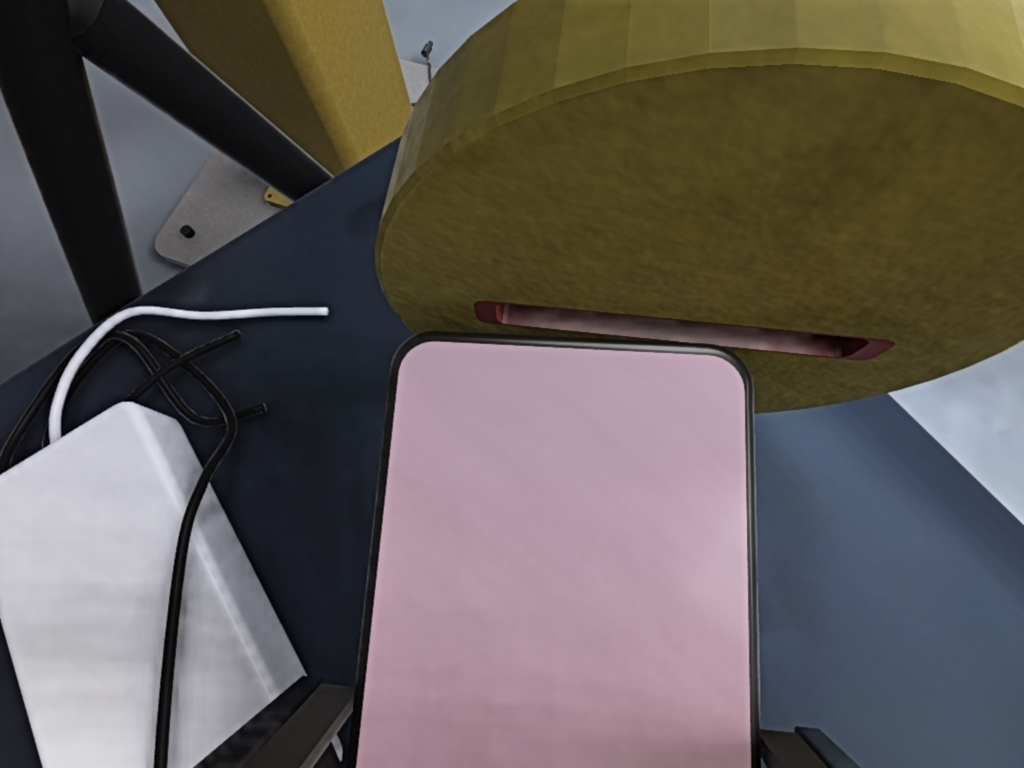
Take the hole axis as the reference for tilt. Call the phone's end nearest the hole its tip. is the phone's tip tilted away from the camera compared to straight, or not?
no

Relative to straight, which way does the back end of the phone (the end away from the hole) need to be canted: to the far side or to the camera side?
Camera side

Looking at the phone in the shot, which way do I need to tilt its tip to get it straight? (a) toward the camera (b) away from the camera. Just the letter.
b

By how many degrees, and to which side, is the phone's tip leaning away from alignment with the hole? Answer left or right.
2.1 degrees, left

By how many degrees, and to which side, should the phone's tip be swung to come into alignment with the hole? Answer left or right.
2.1 degrees, right

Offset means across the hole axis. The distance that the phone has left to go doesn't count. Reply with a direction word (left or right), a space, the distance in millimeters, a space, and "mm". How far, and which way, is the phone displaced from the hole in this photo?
left 21.4 mm
